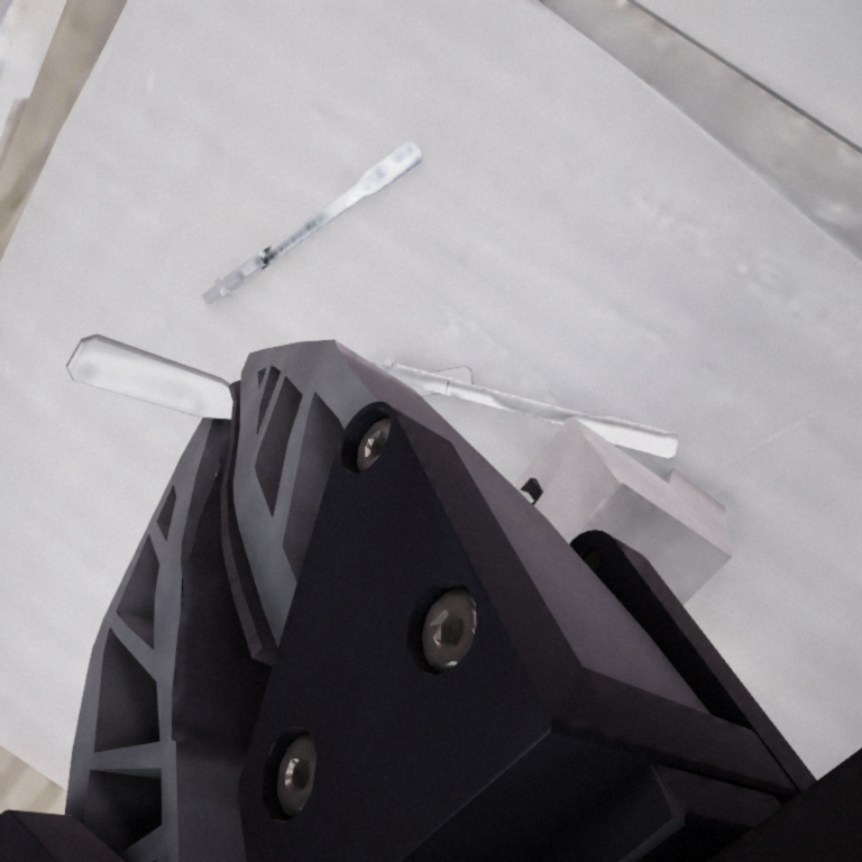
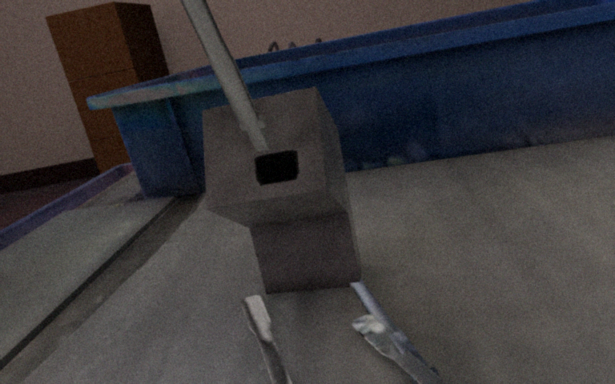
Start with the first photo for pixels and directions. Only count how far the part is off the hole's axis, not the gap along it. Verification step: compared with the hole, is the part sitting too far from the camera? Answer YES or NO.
NO
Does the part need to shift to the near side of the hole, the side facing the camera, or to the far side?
far
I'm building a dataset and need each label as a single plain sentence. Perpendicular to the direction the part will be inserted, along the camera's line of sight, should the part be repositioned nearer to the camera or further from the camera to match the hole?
It should be repositioned further from the camera.
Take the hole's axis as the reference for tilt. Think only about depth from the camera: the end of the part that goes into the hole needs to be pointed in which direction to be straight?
Toward the camera
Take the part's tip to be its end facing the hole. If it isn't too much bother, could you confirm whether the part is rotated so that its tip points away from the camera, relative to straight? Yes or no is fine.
Yes
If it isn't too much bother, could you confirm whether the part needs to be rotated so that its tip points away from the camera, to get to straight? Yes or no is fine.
No
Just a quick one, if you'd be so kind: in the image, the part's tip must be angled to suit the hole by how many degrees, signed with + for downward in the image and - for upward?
+8.7°
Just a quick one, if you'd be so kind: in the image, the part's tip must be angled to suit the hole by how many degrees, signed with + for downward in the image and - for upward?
+8.7°
